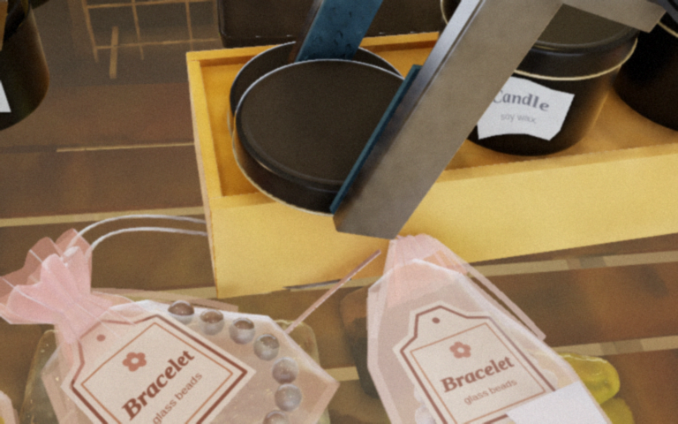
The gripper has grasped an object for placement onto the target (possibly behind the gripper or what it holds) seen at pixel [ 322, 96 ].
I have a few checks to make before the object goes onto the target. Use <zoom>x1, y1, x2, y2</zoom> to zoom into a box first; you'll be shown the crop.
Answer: <zoom>150, 0, 570, 420</zoom>
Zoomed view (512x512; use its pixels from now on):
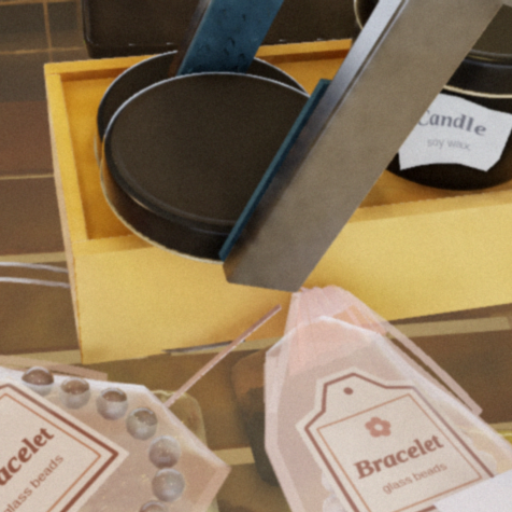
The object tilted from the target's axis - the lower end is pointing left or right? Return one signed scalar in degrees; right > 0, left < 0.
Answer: 0.3
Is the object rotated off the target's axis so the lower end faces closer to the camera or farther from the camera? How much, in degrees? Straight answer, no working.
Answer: 4.2° closer
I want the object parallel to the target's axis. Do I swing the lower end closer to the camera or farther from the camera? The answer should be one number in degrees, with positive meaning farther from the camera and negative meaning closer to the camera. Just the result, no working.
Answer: 4.2
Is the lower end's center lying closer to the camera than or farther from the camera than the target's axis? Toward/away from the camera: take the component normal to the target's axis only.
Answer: Closer
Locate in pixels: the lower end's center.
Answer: (227, 174)
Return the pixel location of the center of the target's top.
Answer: (210, 117)
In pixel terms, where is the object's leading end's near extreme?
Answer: (220, 265)
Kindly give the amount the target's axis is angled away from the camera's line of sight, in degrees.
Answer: 48.2
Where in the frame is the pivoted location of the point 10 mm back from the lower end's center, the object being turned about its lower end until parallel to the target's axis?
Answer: (230, 146)
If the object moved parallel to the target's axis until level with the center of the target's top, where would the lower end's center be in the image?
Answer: (226, 184)
